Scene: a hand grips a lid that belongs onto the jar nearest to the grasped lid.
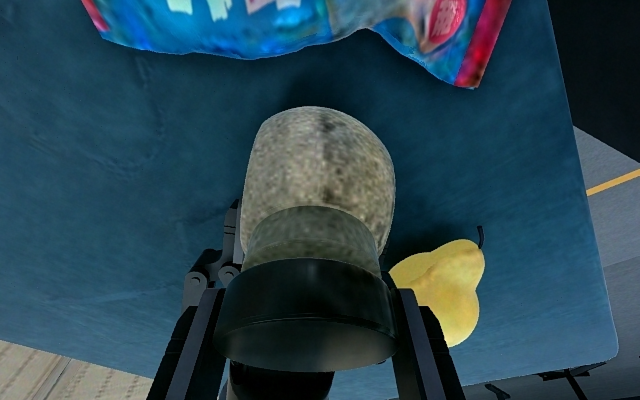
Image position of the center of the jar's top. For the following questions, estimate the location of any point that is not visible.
(310, 285)
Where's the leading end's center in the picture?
(308, 299)
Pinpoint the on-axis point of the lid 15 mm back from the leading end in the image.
(307, 343)
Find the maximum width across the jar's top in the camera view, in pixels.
142 px
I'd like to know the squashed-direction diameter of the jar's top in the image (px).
78 px
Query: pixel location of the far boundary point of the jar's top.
(309, 318)
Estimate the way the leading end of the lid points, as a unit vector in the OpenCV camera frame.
[0.00, -0.71, 0.71]
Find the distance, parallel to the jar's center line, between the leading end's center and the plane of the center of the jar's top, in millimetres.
5 mm
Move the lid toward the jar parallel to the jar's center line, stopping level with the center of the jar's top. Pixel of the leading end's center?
(309, 287)
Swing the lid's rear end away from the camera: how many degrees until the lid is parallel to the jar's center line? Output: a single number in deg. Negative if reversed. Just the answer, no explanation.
-5
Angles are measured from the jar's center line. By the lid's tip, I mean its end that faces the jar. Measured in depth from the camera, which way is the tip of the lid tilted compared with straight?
Toward the camera
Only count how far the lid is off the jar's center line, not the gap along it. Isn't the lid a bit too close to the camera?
No
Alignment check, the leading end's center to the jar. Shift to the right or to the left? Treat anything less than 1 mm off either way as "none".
none
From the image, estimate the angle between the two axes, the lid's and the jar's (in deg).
5°
